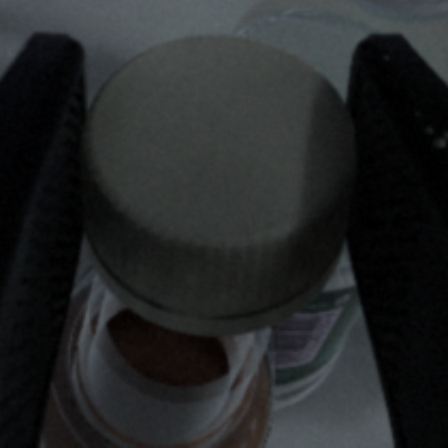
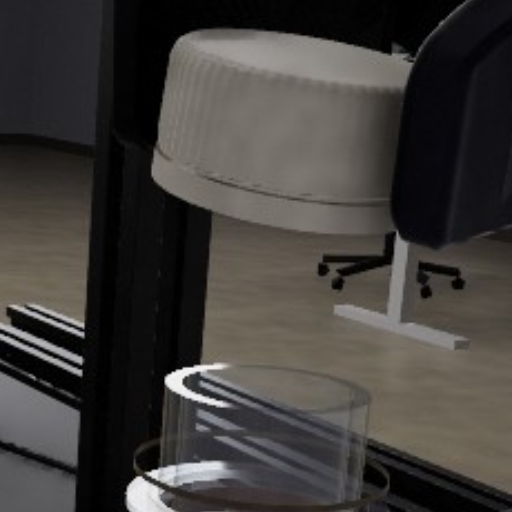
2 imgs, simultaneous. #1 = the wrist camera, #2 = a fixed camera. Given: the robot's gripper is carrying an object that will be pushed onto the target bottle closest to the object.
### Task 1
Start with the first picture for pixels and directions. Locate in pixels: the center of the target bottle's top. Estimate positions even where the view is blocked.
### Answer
(181, 307)

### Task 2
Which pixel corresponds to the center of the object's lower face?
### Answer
(215, 213)

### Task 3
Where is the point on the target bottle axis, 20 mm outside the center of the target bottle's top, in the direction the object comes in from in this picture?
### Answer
(208, 231)

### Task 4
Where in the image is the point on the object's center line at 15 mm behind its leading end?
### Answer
(220, 131)

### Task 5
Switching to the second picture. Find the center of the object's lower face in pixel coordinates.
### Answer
(283, 191)

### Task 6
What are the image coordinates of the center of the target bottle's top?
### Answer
(267, 387)

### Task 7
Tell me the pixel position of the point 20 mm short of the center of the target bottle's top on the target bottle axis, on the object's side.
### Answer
(282, 224)

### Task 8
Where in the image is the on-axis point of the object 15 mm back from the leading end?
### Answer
(308, 64)

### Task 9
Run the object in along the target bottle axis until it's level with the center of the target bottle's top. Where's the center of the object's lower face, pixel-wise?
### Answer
(266, 387)

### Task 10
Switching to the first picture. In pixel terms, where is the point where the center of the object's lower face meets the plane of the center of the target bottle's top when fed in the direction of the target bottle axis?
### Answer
(182, 305)

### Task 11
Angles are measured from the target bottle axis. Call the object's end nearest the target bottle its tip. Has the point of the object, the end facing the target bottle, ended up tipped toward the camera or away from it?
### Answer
Toward the camera

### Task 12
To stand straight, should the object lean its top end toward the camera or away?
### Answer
toward

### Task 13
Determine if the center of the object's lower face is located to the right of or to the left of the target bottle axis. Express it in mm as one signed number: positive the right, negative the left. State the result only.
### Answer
0

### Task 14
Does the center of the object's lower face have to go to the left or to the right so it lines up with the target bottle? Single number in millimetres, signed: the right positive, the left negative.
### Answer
0

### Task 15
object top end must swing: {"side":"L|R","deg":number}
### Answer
{"side":"R","deg":10}

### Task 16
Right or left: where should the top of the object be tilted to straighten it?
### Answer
right
